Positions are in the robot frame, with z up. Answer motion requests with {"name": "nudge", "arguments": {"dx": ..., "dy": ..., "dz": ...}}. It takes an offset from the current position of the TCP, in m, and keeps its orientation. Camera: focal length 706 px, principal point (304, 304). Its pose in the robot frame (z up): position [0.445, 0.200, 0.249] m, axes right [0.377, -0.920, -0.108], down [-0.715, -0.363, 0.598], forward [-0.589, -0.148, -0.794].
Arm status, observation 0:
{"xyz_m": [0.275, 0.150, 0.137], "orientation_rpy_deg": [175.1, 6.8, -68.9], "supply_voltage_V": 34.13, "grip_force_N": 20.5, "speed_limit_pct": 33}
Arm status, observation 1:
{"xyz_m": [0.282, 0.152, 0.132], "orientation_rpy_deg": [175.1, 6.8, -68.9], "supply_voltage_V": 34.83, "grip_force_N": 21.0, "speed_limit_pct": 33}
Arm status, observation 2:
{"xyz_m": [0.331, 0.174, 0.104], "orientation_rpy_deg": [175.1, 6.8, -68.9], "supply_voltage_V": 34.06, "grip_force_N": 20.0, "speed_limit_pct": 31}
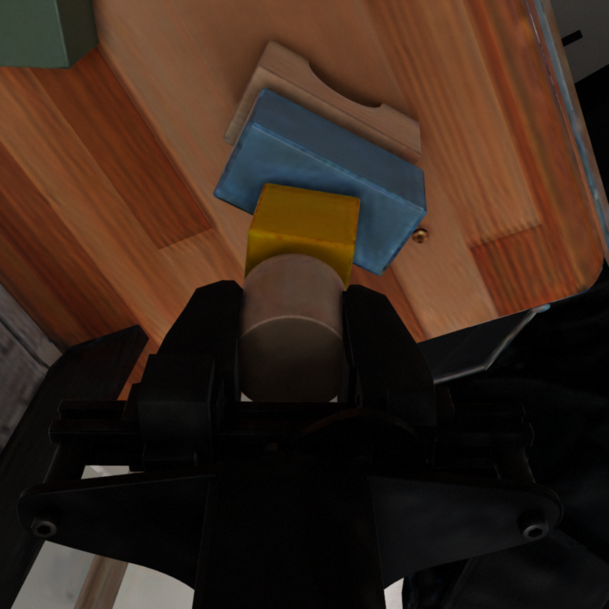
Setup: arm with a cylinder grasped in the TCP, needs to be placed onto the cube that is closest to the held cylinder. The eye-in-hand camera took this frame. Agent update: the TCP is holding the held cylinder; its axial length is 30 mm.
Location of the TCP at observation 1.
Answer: [0.282, 0.152, 0.132]
